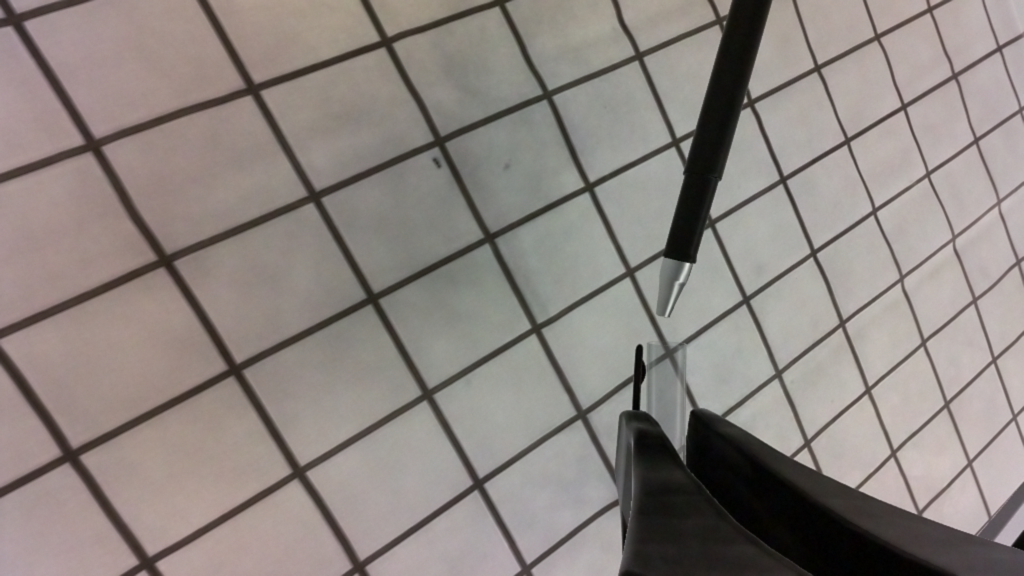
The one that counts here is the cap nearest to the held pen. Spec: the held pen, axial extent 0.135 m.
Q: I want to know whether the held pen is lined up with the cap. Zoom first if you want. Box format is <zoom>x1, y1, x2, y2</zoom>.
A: <zoom>570, 210, 730, 370</zoom>
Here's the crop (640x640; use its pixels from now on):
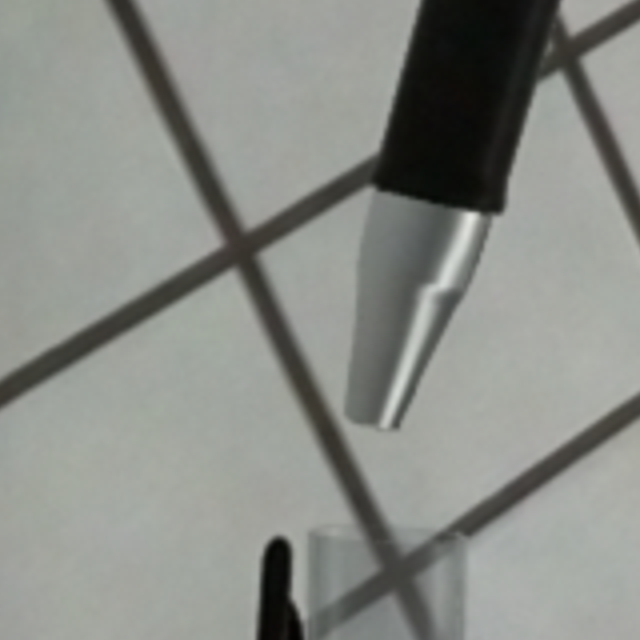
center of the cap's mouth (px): (385, 533)
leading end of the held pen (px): (369, 425)
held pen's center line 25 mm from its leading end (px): (474, 53)
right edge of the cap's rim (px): (461, 537)
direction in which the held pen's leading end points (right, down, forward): [-0.22, 0.96, 0.15]
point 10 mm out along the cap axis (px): (386, 378)
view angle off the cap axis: 84 degrees
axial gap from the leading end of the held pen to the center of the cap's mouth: 6.8 mm
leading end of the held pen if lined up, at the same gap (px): (386, 428)
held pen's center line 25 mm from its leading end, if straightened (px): (372, 48)
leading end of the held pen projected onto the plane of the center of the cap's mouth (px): (368, 528)

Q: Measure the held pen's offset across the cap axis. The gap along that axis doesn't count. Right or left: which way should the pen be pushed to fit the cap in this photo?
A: It should be pushed to the right.

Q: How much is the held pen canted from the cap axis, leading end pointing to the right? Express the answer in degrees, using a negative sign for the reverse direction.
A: -14

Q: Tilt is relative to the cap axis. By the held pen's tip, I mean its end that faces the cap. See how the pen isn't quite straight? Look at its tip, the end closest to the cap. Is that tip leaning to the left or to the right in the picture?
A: Left

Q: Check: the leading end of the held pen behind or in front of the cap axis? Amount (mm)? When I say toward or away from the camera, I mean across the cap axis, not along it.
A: Unclear from this view: probably between 0.0 mm and 11.0 mm behind. A closer look or another angle would help.
